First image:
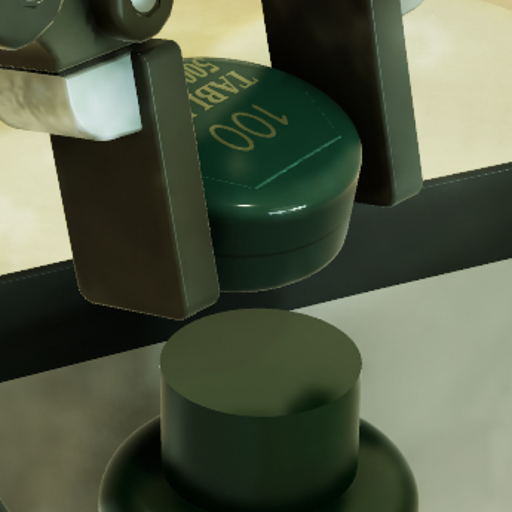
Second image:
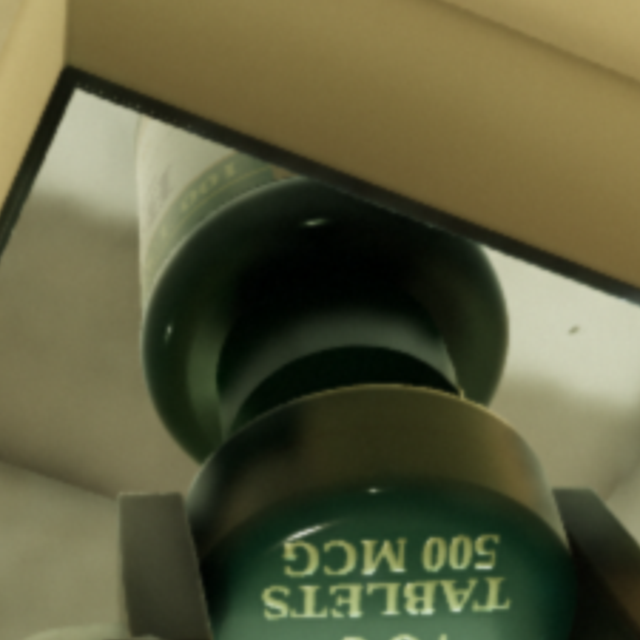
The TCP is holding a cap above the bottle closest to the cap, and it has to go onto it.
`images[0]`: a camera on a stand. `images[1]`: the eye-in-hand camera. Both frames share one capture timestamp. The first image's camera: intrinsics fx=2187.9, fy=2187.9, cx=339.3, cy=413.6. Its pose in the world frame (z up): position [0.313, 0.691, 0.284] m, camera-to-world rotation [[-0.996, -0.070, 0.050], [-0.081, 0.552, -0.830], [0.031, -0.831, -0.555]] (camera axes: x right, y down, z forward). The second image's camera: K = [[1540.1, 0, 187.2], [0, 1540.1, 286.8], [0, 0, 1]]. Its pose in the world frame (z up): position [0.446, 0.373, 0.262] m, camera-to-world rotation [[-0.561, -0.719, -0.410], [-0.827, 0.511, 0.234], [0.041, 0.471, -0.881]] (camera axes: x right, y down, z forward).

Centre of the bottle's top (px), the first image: [260, 360]
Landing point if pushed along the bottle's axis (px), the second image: [337, 401]

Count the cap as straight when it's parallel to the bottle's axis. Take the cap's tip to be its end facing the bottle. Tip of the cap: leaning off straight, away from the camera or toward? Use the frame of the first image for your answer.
Away

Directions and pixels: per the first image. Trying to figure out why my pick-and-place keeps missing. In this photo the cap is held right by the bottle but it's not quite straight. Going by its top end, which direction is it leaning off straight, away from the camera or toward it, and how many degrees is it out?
Toward the camera, 6.9°

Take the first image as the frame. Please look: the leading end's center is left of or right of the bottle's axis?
Left

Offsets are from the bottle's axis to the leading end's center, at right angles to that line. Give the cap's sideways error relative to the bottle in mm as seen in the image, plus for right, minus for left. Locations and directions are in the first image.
-7 mm
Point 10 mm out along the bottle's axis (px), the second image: [361, 501]
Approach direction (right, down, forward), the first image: [-0.03, 0.83, 0.56]
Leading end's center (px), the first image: [215, 213]
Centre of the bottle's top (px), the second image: [349, 453]
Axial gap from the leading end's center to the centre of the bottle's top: 23 mm
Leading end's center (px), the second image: [364, 519]
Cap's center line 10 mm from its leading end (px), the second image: [376, 590]

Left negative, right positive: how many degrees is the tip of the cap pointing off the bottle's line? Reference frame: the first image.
-6.5°

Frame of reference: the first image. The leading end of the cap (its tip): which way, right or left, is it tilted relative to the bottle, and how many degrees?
Left, 6.5°
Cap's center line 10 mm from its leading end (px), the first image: [222, 156]

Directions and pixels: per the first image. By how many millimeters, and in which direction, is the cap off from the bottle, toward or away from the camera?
3 mm away from the camera
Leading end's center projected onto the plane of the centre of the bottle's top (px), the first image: [215, 348]
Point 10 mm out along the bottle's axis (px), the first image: [261, 303]
